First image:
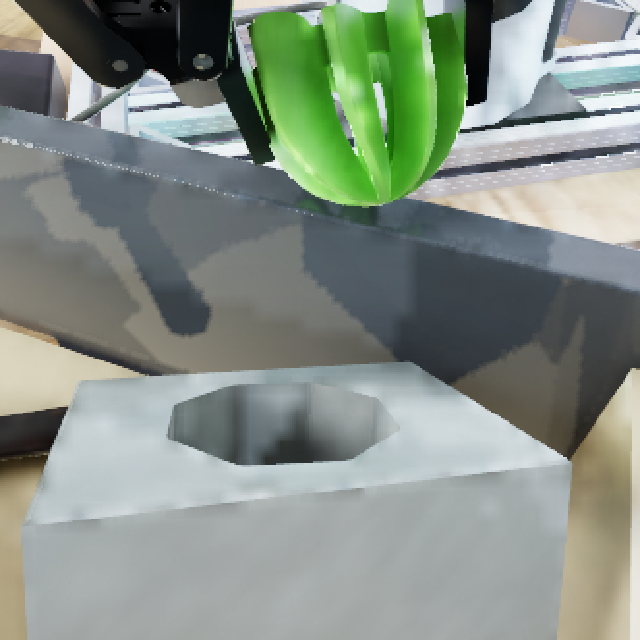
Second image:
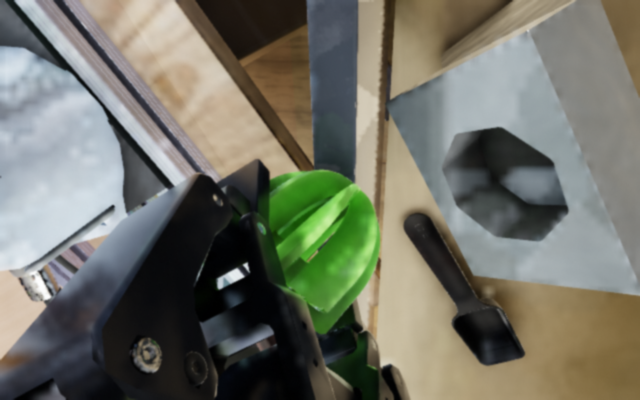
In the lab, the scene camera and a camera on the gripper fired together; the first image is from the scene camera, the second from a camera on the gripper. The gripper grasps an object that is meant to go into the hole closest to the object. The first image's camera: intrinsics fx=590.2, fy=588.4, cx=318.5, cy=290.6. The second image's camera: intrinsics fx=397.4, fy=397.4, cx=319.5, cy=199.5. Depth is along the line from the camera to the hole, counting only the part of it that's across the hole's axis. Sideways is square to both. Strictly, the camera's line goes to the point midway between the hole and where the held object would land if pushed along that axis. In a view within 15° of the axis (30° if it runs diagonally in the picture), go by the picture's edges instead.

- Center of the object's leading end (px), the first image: (382, 204)
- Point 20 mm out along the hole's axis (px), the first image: (283, 340)
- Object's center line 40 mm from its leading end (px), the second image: (289, 258)
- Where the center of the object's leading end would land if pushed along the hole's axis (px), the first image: (375, 389)
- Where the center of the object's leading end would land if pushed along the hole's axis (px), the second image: (441, 133)
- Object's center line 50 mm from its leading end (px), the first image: (346, 29)
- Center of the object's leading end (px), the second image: (359, 190)
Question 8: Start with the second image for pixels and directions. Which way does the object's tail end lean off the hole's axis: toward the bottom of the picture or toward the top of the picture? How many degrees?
Down, 7 degrees
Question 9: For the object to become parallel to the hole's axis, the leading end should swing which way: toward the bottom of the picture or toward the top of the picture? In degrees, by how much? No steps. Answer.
Down, 7 degrees
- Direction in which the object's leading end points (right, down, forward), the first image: [0.21, 0.98, 0.04]
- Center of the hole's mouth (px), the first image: (282, 415)
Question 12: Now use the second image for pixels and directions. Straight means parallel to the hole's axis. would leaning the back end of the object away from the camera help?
no
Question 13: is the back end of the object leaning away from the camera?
yes
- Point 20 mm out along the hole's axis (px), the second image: (470, 210)
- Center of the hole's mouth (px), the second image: (497, 187)
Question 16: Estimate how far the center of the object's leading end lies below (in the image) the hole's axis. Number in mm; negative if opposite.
-35
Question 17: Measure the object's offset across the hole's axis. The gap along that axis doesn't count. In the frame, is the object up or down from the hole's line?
It's up from the line in the frame.
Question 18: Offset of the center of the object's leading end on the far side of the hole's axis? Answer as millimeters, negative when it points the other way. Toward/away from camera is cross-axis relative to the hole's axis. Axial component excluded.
4
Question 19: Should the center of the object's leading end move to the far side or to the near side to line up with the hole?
Near side
